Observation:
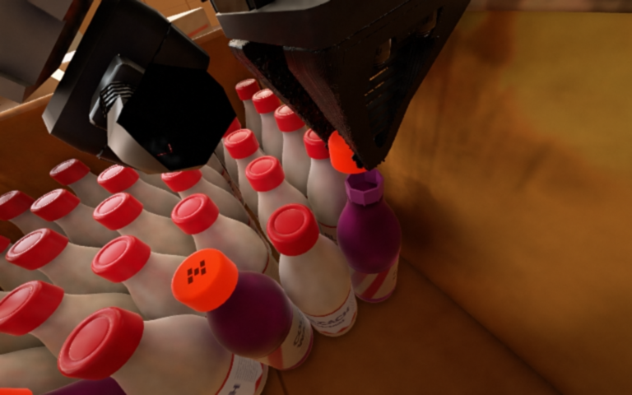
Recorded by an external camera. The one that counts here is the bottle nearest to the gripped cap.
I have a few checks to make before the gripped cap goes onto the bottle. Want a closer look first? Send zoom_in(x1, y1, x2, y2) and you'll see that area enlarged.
zoom_in(310, 110, 410, 210)
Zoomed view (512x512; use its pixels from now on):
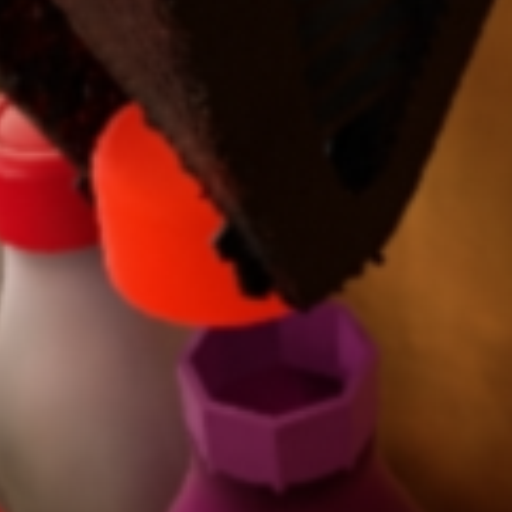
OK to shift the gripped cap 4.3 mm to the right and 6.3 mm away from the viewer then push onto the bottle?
No. That move goes the wrong way. Move the gripped cap 4.3 mm to the right and 6.3 mm toward the viewer. Then guide it straight on.
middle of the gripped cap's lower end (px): [230, 242]
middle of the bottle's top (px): [275, 354]
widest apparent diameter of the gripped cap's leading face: 252 px
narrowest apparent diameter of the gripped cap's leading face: 153 px
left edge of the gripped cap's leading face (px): [107, 256]
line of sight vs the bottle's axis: 47°
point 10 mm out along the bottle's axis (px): [270, 293]
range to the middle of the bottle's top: 14.7 cm
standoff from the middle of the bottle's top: 13.4 mm
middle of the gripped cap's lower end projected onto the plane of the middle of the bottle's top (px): [238, 325]
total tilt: 1°
